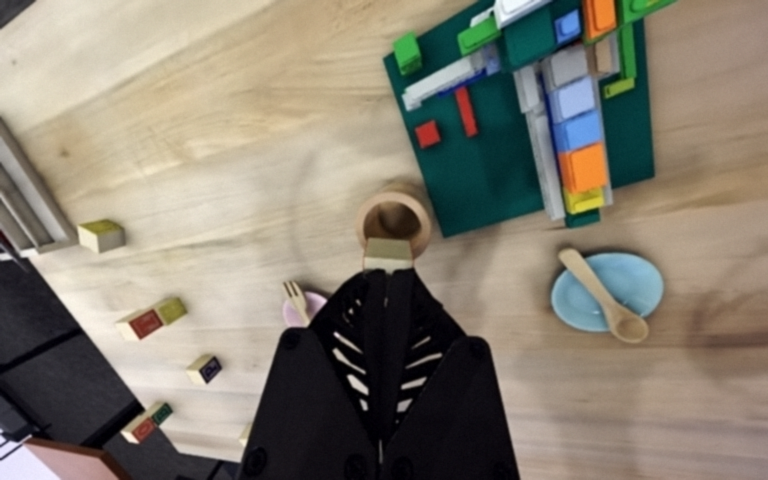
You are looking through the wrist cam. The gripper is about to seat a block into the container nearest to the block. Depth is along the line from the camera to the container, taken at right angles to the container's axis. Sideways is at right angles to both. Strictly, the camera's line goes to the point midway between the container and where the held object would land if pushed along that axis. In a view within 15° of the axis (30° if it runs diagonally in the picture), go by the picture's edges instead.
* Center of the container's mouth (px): (391, 230)
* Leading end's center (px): (387, 257)
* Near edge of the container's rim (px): (404, 204)
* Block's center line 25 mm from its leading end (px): (386, 276)
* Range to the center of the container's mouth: 17.2 cm
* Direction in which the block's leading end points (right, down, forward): [0.03, -0.42, 0.91]
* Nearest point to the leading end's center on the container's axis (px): (388, 236)
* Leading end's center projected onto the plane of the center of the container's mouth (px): (390, 250)
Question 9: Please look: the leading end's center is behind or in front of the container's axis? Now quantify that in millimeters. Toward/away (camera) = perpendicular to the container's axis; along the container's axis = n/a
Behind, 15 mm
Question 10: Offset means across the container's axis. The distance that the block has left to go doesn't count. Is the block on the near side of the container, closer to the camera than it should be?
No
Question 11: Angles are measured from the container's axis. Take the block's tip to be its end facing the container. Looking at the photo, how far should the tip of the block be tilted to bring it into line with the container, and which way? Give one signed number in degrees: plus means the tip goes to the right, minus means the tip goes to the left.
11°
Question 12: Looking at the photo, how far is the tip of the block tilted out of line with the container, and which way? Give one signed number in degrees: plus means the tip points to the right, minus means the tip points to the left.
-11°
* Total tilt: 11 deg
